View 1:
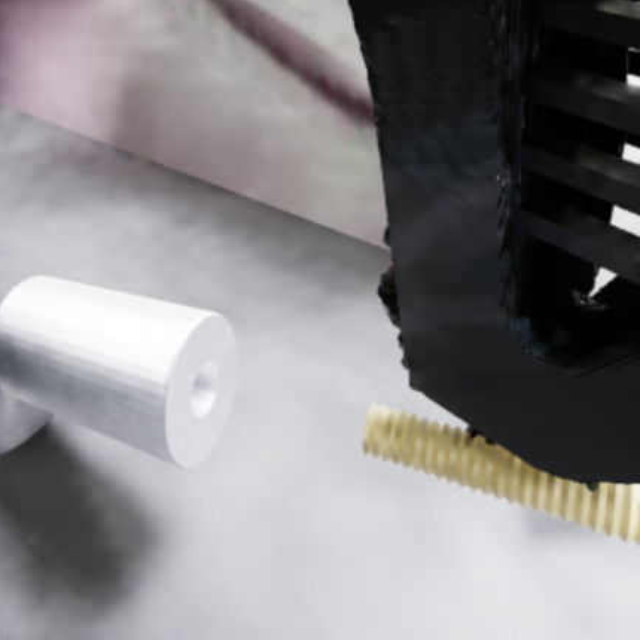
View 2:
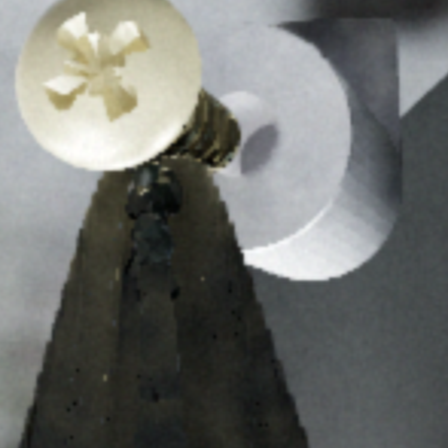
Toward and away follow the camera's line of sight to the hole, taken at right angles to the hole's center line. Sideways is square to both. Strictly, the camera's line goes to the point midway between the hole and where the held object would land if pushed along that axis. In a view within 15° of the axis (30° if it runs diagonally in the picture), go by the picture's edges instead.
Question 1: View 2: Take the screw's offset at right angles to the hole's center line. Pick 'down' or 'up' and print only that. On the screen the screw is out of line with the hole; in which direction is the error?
down
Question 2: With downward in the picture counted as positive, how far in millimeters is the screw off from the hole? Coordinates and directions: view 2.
+4.2 mm
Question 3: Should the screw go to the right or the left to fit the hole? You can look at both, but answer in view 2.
It should go to the left.
